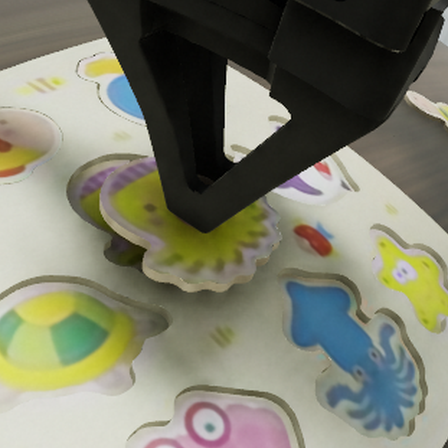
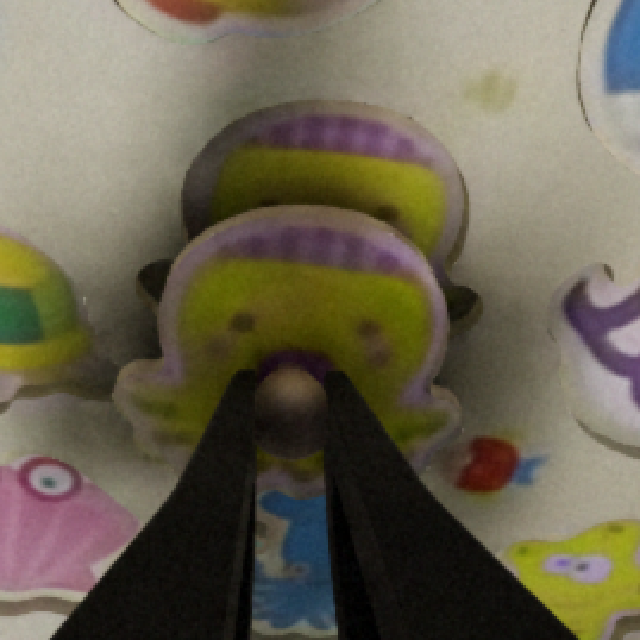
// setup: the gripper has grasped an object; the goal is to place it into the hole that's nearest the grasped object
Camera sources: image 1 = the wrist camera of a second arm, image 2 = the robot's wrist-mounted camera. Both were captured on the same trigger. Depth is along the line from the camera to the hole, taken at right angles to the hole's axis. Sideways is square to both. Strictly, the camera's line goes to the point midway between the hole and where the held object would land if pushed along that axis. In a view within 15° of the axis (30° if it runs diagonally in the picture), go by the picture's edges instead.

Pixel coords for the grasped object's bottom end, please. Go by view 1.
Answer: (192, 221)

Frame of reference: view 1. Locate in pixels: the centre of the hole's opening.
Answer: (156, 209)

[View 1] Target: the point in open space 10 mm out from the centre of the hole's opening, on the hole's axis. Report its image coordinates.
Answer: (163, 187)

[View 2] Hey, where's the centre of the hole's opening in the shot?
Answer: (315, 268)

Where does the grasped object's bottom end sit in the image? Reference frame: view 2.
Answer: (293, 366)

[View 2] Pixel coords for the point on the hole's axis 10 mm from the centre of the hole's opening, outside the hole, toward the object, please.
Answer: (321, 305)

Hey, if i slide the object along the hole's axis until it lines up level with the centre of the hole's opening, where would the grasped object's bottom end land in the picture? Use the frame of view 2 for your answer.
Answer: (290, 334)

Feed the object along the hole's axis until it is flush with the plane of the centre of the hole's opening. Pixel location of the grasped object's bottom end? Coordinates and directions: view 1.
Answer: (186, 237)

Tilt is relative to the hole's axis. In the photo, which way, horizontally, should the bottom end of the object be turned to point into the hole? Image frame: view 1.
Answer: Left

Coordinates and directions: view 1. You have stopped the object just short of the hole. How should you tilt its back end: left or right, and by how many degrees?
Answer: Right, 4.3°

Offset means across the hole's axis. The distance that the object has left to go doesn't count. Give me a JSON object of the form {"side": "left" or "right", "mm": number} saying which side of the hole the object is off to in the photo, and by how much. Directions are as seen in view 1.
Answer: {"side": "right", "mm": 12.1}

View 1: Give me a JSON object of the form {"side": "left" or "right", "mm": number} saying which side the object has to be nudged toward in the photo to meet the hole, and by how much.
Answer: {"side": "left", "mm": 12.1}

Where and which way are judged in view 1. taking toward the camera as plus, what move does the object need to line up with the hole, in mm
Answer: -8.7 mm

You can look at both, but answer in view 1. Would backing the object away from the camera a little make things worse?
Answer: No

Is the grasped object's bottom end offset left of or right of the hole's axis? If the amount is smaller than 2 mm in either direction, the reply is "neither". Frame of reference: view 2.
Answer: Left
